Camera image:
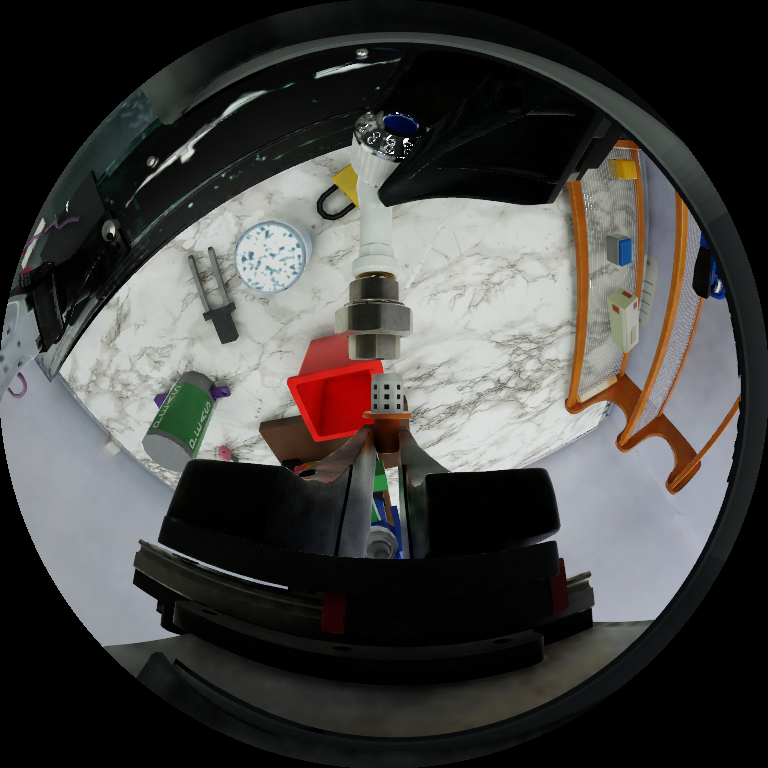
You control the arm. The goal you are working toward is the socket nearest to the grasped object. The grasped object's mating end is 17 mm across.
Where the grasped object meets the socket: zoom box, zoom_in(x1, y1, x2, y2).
zoom_in(320, 330, 470, 480)
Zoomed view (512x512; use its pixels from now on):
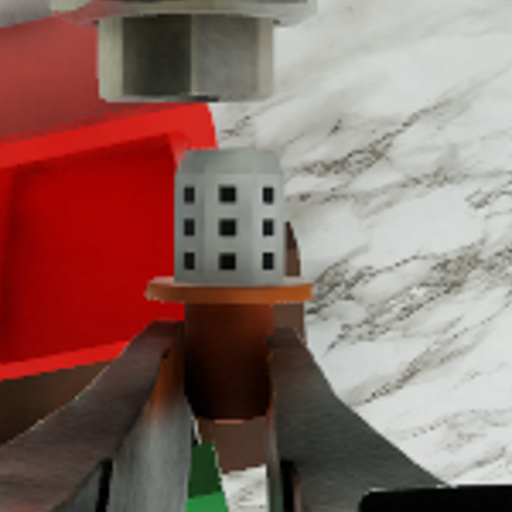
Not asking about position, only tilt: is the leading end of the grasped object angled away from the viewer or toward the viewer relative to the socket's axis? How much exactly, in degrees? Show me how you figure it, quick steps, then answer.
If it were straight, the grasped object would be seen about 93° from end-on
It's seen about 86° from end-on
Its back end leans 93 - 86 = 7° toward the viewer, so its leading end points away from the viewer
=> 7 deg away
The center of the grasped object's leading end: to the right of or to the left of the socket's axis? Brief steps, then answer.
Leading end at [230, 151], socket at [187, 101]
Gap along the axis ≈ 7.9 mm
Pushed straight in, it lands at [230, 101]
Its miss has a component of 43.0 px to the right
Scale that way ≈ 6.36 px/mm
Offset = 43.0 / 6.36 = 6.8 mm
=> right
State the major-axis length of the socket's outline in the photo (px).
121
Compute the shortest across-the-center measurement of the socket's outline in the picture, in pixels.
1
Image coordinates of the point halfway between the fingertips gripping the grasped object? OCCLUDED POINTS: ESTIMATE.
[229, 313]
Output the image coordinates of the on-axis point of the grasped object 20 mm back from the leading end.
[230, 277]
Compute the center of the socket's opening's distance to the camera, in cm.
14.3 cm
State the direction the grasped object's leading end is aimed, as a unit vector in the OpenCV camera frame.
[0.00, -1.00, 0.03]
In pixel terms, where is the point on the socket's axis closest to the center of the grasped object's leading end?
[187, 151]
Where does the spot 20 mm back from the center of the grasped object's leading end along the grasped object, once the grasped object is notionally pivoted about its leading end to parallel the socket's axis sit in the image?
[231, 276]
